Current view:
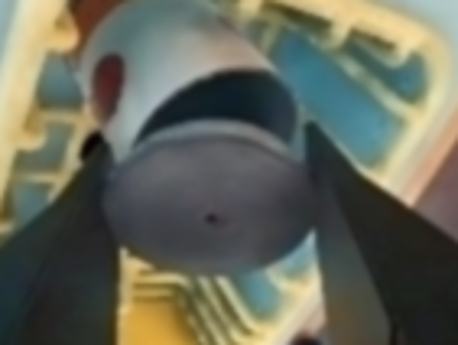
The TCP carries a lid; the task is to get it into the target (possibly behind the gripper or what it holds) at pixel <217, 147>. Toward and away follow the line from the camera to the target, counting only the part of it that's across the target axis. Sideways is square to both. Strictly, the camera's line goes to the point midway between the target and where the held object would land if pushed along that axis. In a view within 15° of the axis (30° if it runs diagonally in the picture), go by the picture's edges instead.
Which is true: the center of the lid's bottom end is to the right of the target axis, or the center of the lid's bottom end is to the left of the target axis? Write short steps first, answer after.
Leading end at (210, 191), target at (217, 147)
Gap along the axis ≈ 11.7 mm
Pushed straight in, it lands at (189, 157)
Its miss has a component of 28.8 px to the left
Scale that way ≈ 4.33 px/mm
Offset = 28.8 / 4.33 = 6.7 mm
=> left
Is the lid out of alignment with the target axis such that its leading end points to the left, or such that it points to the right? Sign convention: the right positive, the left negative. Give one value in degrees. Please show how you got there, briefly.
Leading end at (210, 191)
10 mm back along its center line: (211, 226)
If it were straight, that would be at (231, 222)
The difference has a component of 18.2 px to the left
At about 4.84 px/mm, that's 18.2 / 4.84 = 3.8 mm
Its back end leans asin(3.8 / 10) = 22° that way, so its leading end points to the right
=> 22
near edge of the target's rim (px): (180, 90)
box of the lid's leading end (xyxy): [116, 118, 305, 249]
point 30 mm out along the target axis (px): (280, 238)
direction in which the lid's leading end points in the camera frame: [0.09, -0.69, 0.72]
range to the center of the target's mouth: 14.6 cm
